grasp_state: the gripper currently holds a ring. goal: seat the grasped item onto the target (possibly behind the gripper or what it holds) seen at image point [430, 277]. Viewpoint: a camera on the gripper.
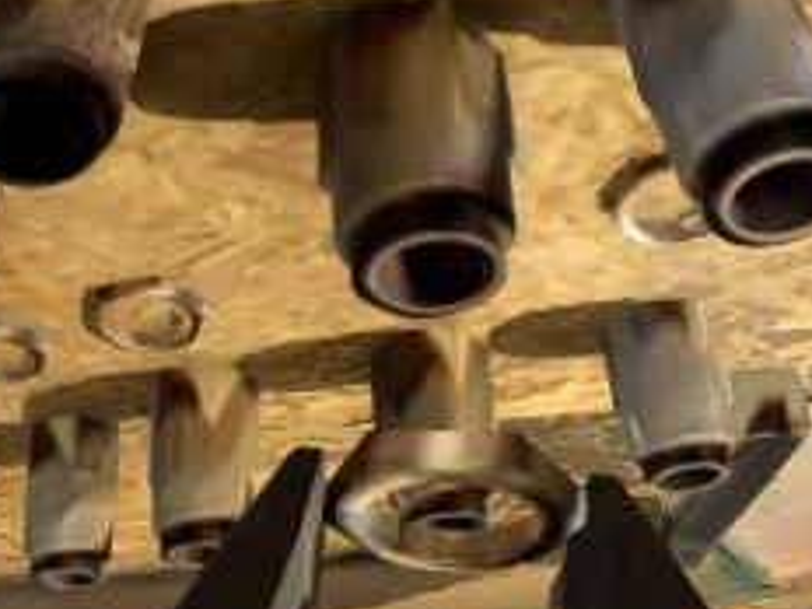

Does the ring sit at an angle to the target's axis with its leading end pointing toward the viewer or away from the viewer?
Away
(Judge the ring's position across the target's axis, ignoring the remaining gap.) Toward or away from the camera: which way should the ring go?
Away from the camera
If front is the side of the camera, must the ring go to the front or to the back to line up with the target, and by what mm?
To the back, 9.3 mm.
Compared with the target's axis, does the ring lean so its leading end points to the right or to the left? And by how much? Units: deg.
Right, 8.2°
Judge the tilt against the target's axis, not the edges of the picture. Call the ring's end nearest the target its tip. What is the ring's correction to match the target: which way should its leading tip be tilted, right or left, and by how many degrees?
Left, 8.2 degrees
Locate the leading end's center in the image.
x=453, y=492
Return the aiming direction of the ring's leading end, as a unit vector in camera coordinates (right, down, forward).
[0.05, -0.89, 0.46]
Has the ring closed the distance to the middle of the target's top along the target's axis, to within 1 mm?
No
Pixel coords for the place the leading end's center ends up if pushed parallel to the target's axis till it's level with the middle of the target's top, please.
x=427, y=235
